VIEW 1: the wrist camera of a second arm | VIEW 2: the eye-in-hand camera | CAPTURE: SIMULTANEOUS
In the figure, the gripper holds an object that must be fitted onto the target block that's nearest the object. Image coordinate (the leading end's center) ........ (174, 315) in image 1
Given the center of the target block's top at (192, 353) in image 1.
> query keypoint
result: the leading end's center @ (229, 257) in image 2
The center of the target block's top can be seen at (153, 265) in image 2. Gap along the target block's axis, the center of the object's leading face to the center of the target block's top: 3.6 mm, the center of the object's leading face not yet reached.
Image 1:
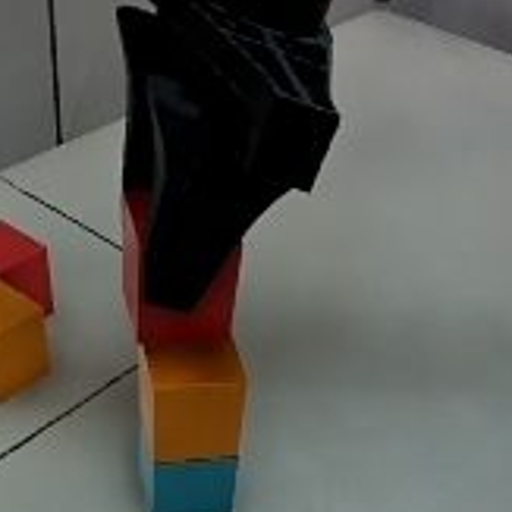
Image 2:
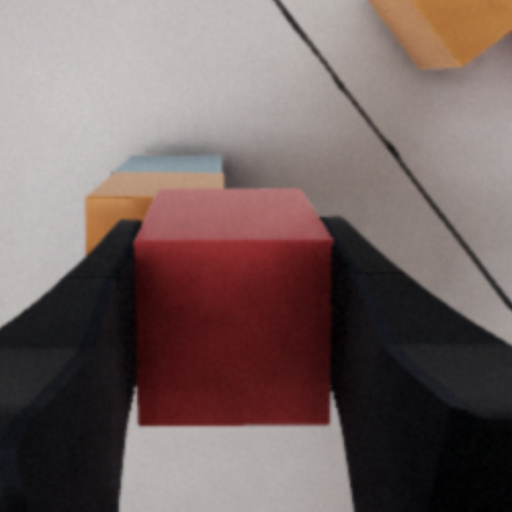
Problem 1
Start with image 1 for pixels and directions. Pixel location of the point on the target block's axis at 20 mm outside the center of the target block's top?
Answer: (194, 308)
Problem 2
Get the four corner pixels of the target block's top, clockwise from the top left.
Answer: (138, 328), (228, 321), (248, 380), (152, 388)
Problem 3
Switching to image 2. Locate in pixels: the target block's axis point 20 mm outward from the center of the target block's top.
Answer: (141, 294)
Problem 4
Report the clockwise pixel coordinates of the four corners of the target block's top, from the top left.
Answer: (83, 195), (224, 197), (222, 333), (84, 331)
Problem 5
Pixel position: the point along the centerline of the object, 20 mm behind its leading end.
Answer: (231, 290)
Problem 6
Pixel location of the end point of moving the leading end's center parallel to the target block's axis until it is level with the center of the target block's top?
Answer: (229, 253)
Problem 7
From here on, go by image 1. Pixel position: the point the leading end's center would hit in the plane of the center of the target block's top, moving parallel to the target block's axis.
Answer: (174, 323)
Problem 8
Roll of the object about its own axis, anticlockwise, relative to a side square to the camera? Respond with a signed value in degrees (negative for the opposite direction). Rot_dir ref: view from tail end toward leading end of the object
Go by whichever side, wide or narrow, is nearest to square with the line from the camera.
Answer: 13.3
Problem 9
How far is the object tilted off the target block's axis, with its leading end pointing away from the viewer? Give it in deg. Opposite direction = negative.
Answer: -1.5
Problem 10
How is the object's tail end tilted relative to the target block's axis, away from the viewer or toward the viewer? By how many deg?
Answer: 1.5° away
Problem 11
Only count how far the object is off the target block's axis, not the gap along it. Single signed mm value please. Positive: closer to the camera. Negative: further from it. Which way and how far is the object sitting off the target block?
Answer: -21
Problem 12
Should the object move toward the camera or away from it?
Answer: toward
